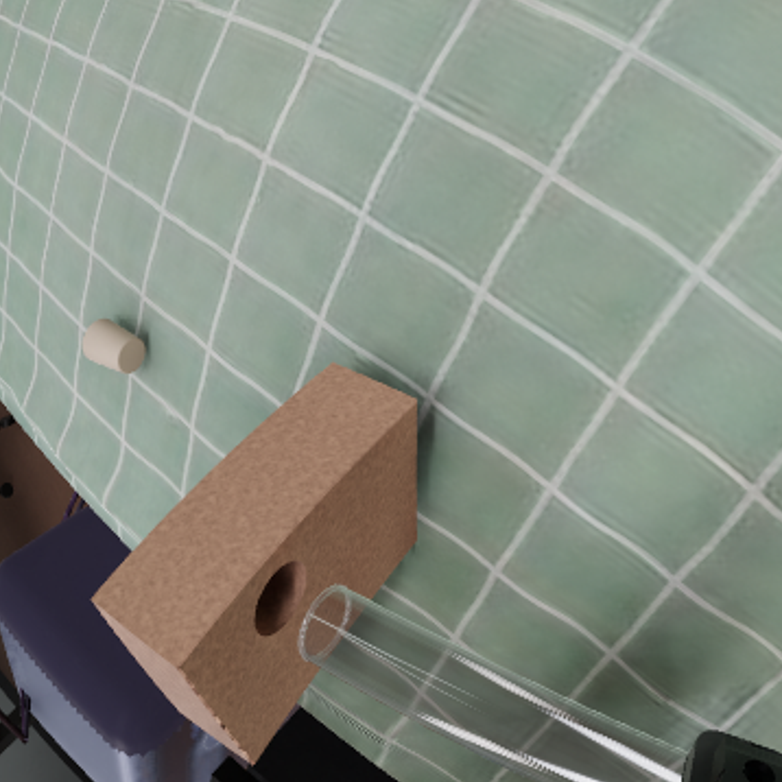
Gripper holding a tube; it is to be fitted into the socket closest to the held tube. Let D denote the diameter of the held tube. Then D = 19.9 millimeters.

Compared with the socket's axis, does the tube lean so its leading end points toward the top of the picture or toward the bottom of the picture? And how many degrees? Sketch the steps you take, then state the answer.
Leading end at [323, 622]
50 mm back along its center line: [509, 719]
If it were straight, that would be at [509, 724]
The difference has a component of 4.0 px toward the top of the picture
At about 4.54 px/mm, that's 4.0 / 4.54 = 0.9 mm
Its back end leans asin(0.9 / 50) = 1° that way, so its leading end points toward the bottom of the picture
Answer: down, 1°
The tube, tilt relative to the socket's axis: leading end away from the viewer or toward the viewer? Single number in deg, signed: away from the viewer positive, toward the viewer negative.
+4
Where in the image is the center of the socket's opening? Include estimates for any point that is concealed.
[281, 598]
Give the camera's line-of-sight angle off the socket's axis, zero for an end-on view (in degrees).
62°
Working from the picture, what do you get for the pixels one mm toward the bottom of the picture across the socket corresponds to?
4.1
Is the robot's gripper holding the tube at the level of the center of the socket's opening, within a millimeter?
no
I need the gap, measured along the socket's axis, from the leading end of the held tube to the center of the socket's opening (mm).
13.8 mm
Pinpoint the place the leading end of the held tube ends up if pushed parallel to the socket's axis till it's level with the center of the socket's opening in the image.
[279, 595]
